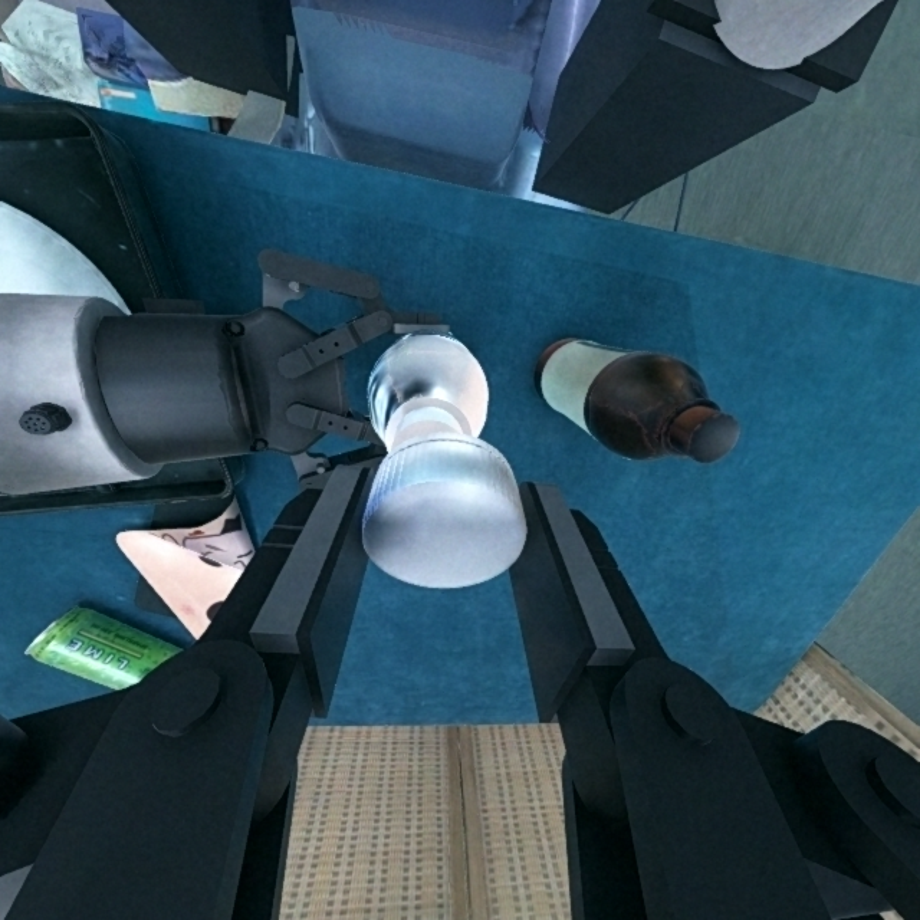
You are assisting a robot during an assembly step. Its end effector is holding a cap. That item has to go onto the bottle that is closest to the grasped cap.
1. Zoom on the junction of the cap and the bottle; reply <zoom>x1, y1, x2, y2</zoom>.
<zoom>300, 340, 590, 630</zoom>
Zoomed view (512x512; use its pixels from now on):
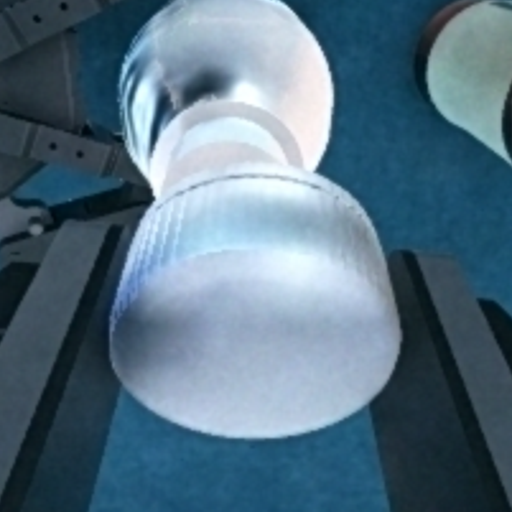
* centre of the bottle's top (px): [228, 206]
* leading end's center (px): [257, 260]
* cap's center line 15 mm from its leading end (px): [255, 351]
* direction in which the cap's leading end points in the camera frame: [-0.02, -0.63, 0.78]
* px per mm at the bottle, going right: 5.5
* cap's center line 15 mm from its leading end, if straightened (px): [263, 324]
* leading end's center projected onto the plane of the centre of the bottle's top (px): [249, 179]
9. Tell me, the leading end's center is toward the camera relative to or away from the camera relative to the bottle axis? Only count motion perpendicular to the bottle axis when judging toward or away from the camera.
toward
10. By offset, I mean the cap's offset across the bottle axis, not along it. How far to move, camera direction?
5.2 mm away from the camera.
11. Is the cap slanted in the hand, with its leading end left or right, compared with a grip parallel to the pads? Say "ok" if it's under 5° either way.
ok
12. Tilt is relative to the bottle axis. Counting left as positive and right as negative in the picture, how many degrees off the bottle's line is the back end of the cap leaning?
4°
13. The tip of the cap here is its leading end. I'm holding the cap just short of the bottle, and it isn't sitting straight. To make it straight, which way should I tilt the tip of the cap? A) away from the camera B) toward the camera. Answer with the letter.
A
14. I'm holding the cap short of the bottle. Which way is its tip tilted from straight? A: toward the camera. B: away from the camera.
A
